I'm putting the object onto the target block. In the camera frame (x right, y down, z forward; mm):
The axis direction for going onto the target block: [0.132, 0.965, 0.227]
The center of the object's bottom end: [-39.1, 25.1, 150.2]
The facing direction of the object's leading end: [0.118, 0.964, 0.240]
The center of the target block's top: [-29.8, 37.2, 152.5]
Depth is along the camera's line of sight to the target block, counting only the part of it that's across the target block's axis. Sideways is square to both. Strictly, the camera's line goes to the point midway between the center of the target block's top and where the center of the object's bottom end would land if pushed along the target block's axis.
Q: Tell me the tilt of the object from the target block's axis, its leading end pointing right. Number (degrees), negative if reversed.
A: -1

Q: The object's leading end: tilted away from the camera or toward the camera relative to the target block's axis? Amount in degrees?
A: Away, 1°

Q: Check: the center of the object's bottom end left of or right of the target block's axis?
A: Left

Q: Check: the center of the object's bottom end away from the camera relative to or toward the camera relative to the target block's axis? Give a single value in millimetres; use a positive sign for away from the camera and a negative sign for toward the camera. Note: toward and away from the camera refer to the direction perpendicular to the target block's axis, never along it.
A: 3
